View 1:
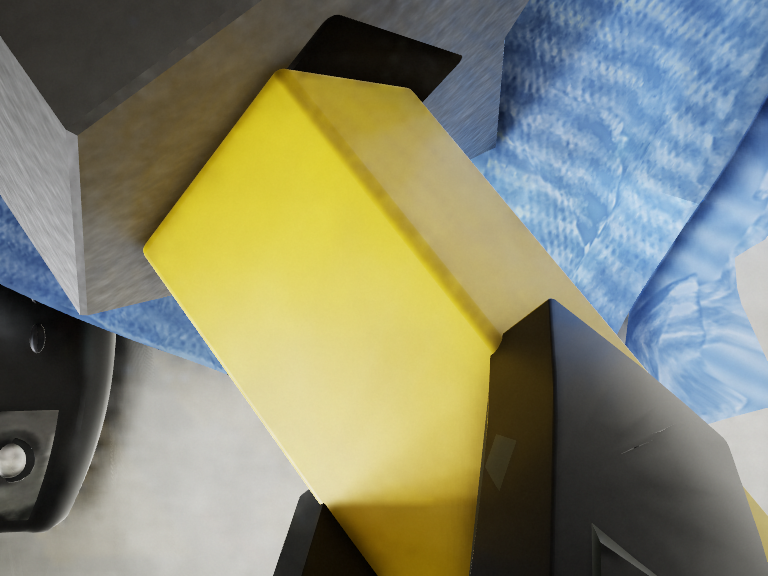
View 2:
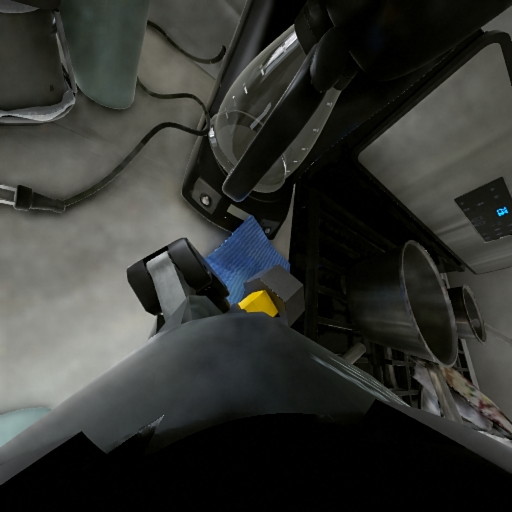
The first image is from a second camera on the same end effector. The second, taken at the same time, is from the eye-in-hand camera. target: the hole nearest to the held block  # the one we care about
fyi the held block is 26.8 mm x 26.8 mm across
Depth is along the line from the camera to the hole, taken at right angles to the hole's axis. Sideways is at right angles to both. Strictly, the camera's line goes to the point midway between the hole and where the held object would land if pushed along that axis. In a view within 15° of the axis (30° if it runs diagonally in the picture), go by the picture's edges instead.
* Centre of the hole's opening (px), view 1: (319, 142)
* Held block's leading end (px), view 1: (281, 161)
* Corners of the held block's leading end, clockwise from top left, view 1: (276, 61), (409, 84), (284, 225), (135, 250)
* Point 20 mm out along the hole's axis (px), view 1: (422, 273)
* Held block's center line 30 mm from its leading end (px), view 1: (442, 370)
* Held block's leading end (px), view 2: (264, 301)
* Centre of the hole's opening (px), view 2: (264, 304)
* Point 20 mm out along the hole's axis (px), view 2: (251, 315)
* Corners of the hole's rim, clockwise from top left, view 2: (249, 293), (265, 290), (280, 317), (263, 317)
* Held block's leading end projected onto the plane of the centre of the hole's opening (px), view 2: (264, 301)
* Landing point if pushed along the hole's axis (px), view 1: (280, 161)
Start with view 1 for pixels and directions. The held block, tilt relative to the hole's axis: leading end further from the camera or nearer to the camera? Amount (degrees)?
0°
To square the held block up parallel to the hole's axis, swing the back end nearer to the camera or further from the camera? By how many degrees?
0°
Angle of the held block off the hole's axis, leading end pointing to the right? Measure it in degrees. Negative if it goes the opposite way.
0
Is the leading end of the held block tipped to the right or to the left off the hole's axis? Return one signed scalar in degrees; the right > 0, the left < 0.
0
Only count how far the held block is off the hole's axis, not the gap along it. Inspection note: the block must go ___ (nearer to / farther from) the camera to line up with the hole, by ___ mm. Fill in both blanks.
Farther from, 2.7 mm
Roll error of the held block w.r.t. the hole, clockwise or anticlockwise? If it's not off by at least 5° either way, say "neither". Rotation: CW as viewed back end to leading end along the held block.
neither
